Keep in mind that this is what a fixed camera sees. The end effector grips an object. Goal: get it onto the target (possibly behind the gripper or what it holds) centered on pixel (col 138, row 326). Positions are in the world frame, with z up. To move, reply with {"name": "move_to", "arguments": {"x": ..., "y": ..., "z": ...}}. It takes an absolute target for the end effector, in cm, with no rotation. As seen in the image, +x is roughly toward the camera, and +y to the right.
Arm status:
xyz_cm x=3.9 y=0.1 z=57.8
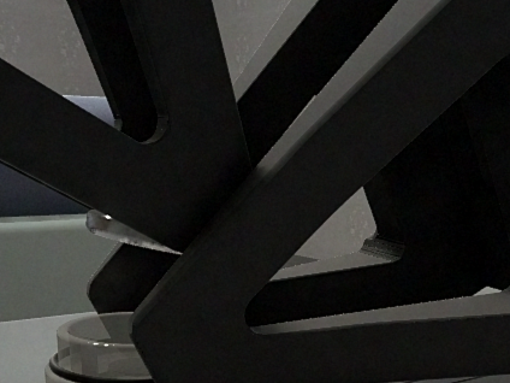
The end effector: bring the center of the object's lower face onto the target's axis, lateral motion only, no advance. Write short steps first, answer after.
Now at x=3.9 y=0.1 z=57.8
Move by x=0.1 y=-0.2 z=0.0
x: 3.9 + 0.1 = 4.0
y: 0.1 - 0.2 = -0.1
z: 57.8 + 0.0 = 57.8
=> {"name": "move_to", "arguments": {"x": 4.0, "y": -0.1, "z": 57.8}}
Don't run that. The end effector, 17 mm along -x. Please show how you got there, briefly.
Now at x=3.9 y=0.1 z=57.8
Move by x=-1.7 y=0.0 z=0.0
x: 3.9 - 1.7 = 2.2
y: 0.1 + 0.0 = 0.1
z: 57.8 + 0.0 = 57.8
=> {"name": "move_to", "arguments": {"x": 2.2, "y": 0.1, "z": 57.8}}
